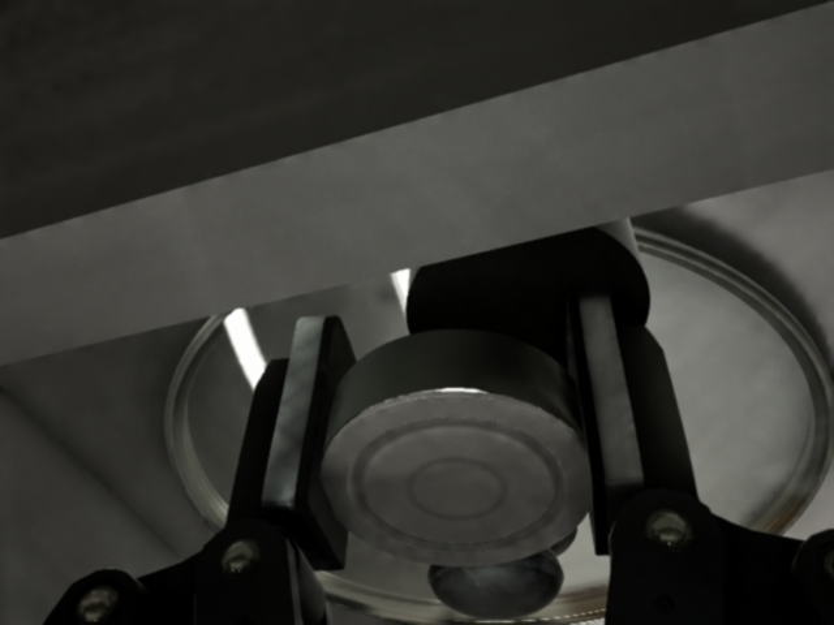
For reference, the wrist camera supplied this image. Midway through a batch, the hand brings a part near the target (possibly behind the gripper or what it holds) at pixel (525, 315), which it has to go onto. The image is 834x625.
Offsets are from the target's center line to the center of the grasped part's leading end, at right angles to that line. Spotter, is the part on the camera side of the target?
No

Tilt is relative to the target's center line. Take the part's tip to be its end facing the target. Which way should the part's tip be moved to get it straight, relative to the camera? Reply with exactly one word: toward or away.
toward

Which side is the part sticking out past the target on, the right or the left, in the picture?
left

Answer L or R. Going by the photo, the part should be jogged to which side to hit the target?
R

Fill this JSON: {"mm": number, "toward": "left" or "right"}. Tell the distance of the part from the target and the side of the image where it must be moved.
{"mm": 11.8, "toward": "right"}
